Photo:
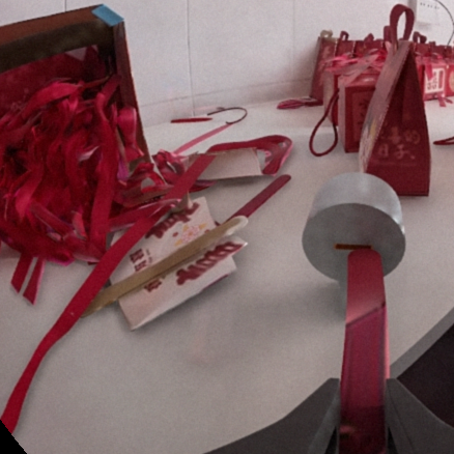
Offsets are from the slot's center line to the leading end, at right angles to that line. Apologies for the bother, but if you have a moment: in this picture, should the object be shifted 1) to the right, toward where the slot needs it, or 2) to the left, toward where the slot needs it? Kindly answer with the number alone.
2
